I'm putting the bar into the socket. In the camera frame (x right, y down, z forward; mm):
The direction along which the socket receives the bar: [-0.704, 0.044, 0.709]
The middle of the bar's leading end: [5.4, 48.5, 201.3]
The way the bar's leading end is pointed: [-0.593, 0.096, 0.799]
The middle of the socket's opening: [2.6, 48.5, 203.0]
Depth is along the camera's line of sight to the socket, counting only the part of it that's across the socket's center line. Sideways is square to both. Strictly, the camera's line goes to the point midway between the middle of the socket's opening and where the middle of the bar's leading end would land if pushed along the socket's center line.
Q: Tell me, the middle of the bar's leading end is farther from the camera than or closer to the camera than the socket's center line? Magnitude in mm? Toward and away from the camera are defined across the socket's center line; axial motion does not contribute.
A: 0.8 mm farther

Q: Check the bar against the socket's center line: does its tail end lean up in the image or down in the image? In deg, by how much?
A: 1 degree up

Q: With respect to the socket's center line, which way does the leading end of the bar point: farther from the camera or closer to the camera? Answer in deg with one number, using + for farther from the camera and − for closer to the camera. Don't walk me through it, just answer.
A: 9
